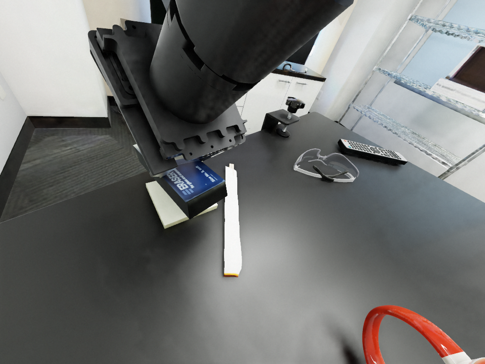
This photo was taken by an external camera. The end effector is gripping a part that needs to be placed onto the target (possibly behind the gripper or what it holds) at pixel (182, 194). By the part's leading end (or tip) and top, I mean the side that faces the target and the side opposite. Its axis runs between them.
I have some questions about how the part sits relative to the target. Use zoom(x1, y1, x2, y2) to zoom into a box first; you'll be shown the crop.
zoom(130, 110, 280, 260)
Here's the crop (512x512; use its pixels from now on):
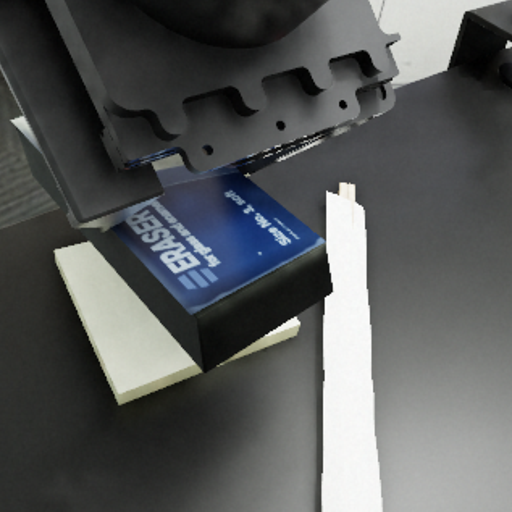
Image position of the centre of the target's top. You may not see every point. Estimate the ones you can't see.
[178, 286]
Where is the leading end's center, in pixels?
[174, 231]
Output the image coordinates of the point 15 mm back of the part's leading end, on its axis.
[168, 201]
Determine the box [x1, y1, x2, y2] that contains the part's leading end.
[32, 134, 336, 375]
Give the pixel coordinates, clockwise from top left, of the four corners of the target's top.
[52, 249], [223, 206], [302, 323], [116, 395]
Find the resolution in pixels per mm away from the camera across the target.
1.8
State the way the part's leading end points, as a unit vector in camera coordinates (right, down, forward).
[-0.10, 0.73, 0.68]
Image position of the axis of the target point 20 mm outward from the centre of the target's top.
[178, 255]
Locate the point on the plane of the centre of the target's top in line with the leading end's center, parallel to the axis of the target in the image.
[174, 295]
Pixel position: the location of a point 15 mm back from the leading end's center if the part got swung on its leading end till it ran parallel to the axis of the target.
[174, 202]
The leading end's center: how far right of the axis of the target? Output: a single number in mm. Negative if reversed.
-1.5
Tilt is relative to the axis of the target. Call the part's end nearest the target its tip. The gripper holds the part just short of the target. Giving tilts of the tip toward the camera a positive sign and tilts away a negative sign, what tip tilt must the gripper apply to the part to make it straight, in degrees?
-4°
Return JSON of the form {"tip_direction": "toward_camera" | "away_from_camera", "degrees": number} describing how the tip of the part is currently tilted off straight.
{"tip_direction": "toward_camera", "degrees": 4}
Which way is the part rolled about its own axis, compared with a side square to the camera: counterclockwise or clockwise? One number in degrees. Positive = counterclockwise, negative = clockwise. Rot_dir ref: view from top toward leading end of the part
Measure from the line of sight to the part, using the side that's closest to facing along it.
+24
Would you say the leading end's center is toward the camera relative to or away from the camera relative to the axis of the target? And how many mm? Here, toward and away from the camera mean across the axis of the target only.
toward, 4.8 mm
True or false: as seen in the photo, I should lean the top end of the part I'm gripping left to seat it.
False
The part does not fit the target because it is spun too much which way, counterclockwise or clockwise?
counterclockwise
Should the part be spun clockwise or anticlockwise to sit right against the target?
clockwise
